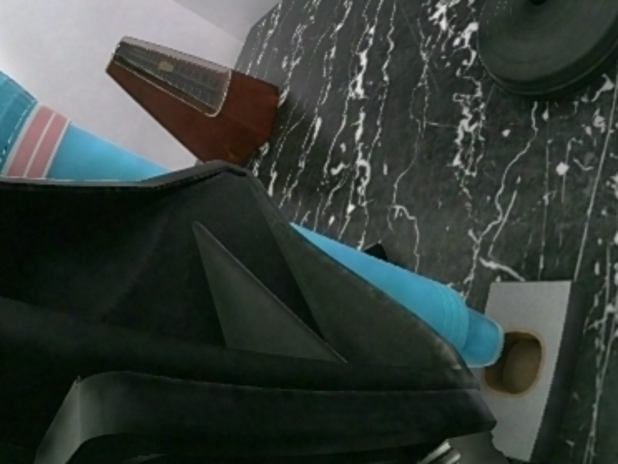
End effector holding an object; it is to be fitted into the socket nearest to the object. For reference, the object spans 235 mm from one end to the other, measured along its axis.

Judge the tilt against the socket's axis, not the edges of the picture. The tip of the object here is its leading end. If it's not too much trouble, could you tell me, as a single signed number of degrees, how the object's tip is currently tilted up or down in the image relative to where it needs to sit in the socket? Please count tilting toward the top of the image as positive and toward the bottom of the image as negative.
+3°
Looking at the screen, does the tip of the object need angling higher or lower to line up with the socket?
Lower
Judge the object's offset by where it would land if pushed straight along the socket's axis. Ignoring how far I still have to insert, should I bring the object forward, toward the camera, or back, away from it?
I should bring it forward.
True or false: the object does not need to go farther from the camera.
True
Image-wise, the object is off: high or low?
High
